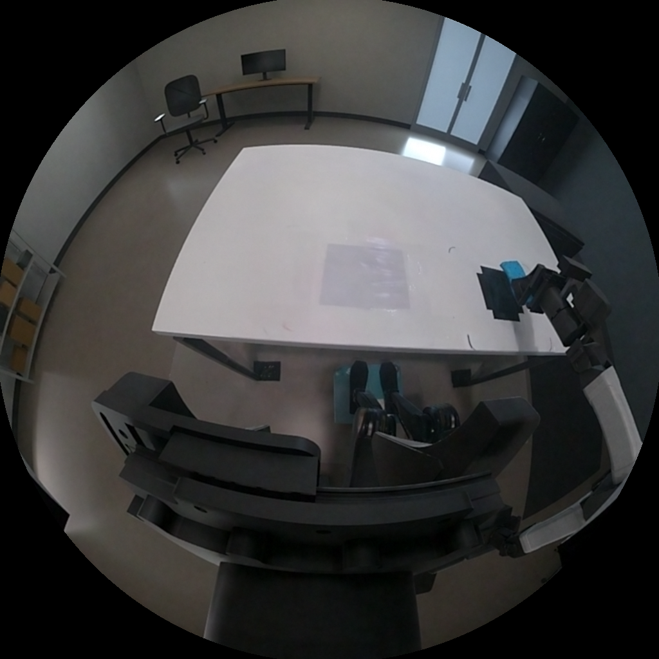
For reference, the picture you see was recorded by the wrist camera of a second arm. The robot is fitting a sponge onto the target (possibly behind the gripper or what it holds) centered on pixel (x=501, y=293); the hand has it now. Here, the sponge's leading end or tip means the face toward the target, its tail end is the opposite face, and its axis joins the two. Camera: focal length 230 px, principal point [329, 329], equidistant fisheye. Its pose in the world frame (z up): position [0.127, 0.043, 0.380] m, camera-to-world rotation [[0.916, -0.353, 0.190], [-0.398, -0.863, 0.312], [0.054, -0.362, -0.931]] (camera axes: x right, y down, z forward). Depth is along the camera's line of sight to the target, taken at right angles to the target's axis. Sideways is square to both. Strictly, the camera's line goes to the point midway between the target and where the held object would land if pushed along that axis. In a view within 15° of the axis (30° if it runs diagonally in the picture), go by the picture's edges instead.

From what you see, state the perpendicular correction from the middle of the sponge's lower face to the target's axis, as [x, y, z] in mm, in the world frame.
[5.4, 6.6, 0.0]
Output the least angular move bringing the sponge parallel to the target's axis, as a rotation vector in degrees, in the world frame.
[0, 0, 0]
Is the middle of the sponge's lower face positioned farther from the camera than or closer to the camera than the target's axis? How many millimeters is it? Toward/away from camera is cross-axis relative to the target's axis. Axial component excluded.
Unclear from this view: probably between 22 mm closer and 2 mm closer. I'd look again from closer, or from another side.
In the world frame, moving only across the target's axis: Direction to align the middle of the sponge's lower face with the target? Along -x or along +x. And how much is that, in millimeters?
Can't tell exactly from this view: somewhere between 2 mm -x and 18 mm +x. I'd look again from closer, or from another side.
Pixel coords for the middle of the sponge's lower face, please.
[516, 284]
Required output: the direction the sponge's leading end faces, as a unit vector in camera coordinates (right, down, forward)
[-0.06, 0.36, 0.93]
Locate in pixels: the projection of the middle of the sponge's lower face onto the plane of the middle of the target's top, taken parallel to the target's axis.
[502, 295]
